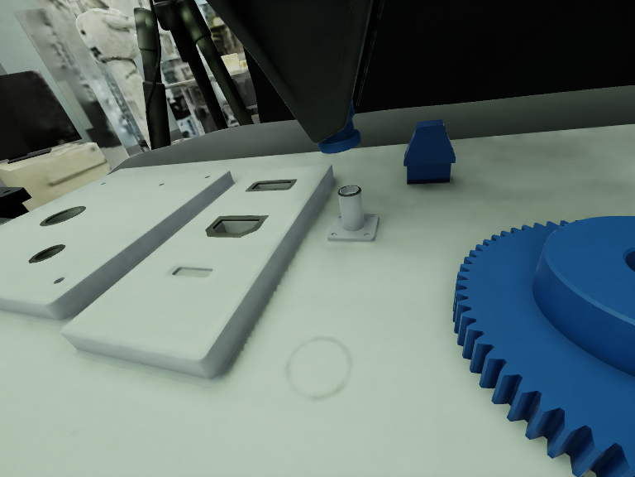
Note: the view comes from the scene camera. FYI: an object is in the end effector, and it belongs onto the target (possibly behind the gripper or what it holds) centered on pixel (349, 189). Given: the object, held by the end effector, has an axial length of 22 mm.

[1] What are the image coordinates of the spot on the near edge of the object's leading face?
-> [340, 152]
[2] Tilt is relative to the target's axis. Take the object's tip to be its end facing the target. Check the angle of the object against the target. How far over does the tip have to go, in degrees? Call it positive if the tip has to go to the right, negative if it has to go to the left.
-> -4.3°
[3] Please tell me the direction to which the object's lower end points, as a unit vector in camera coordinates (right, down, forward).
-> [0.25, 0.81, 0.54]
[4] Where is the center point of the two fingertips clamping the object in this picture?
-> [337, 126]
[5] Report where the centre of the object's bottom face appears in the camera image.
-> [340, 145]
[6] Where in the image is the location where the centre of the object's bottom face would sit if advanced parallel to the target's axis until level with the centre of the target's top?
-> [345, 184]
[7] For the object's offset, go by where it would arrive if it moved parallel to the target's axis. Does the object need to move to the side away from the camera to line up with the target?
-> No
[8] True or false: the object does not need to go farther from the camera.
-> True
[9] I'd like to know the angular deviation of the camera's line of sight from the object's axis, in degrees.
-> 73.7 degrees
